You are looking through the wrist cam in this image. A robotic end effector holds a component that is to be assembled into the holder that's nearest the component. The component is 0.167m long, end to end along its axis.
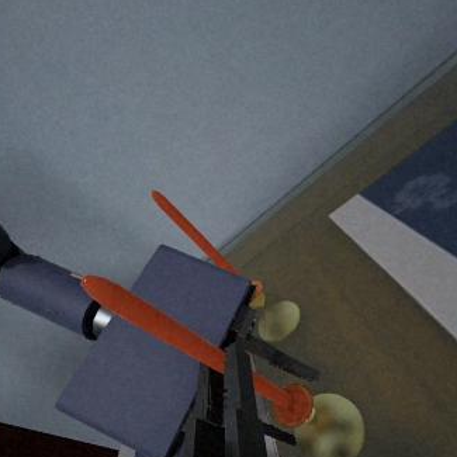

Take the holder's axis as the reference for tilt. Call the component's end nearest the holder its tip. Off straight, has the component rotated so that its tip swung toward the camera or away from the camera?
Away from the camera

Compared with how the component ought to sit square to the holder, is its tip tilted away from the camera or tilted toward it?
Away from the camera

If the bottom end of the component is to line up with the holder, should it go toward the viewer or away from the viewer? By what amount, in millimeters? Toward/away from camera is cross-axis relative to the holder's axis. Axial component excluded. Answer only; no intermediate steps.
8.1 mm toward

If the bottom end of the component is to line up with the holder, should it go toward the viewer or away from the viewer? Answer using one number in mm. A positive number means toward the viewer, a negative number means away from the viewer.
8.1

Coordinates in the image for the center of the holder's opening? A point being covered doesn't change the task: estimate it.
[291, 404]

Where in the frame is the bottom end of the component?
[282, 398]

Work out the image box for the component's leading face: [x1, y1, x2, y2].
[276, 391, 289, 406]

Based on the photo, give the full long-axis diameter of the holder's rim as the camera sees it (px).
39

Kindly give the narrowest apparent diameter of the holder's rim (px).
35

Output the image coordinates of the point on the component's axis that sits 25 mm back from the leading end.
[268, 390]

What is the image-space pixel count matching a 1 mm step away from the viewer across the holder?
1.1

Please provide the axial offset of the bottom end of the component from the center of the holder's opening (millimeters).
2.1

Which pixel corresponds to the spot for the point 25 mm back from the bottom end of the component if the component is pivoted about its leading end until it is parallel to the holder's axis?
[265, 387]

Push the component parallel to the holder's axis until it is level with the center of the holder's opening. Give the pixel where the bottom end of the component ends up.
[284, 399]

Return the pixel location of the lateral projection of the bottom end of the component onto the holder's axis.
[290, 403]
